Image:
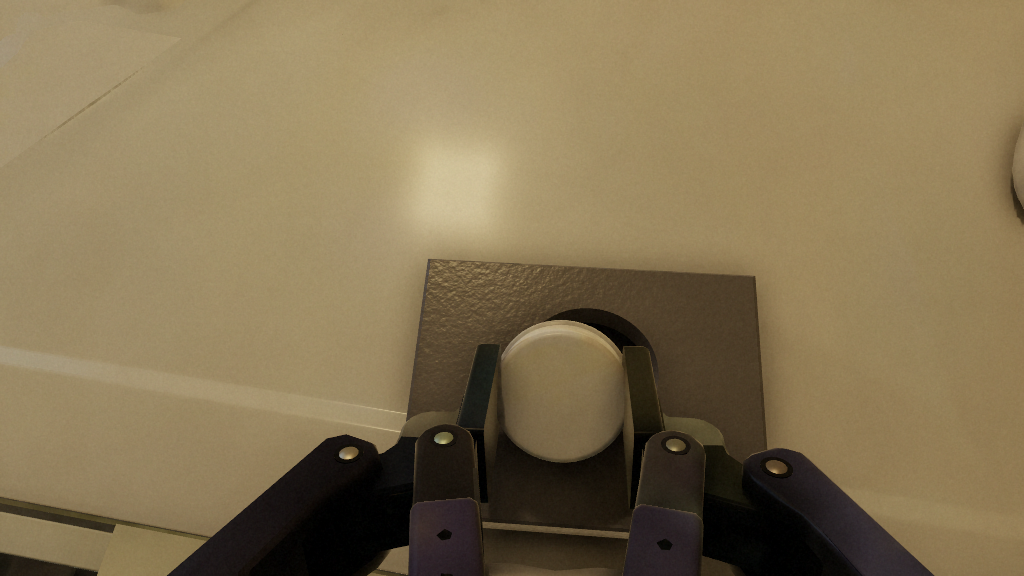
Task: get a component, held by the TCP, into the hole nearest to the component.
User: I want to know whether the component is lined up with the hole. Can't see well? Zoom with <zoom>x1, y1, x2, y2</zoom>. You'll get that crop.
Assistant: <zoom>400, 186, 790, 576</zoom>
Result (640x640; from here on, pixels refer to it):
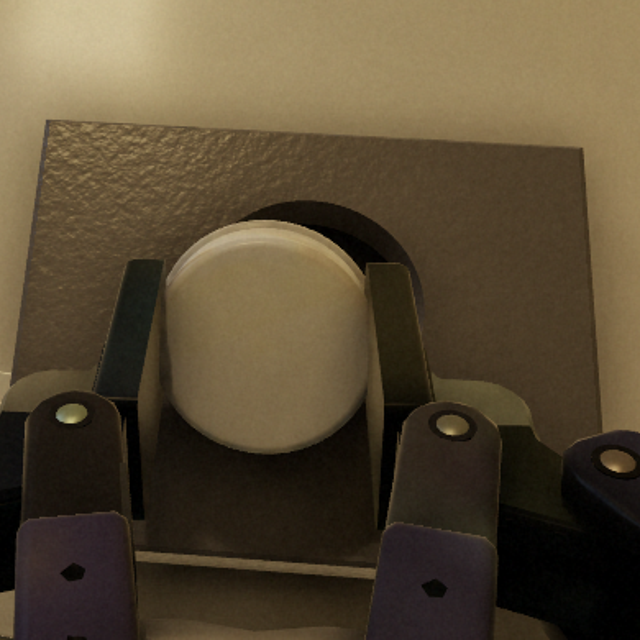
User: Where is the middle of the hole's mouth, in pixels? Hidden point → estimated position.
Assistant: [310, 301]
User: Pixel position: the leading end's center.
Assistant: [267, 326]
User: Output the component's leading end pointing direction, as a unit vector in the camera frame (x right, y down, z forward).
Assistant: [0.09, -0.02, 1.00]
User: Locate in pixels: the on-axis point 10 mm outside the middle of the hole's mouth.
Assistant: [314, 283]
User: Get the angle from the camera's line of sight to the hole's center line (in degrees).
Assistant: 18
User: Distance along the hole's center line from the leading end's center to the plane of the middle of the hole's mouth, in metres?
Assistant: 0.0083 m
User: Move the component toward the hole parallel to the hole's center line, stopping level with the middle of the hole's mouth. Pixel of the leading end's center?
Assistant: [265, 339]
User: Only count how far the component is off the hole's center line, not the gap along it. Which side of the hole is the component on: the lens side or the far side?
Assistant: the lens side
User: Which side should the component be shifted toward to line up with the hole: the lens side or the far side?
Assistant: the far side
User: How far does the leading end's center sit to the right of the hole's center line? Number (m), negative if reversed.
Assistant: -0.0067
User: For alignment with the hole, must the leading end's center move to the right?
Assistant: yes
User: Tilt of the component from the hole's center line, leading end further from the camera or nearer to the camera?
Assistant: further
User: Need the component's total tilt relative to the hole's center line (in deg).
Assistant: 25
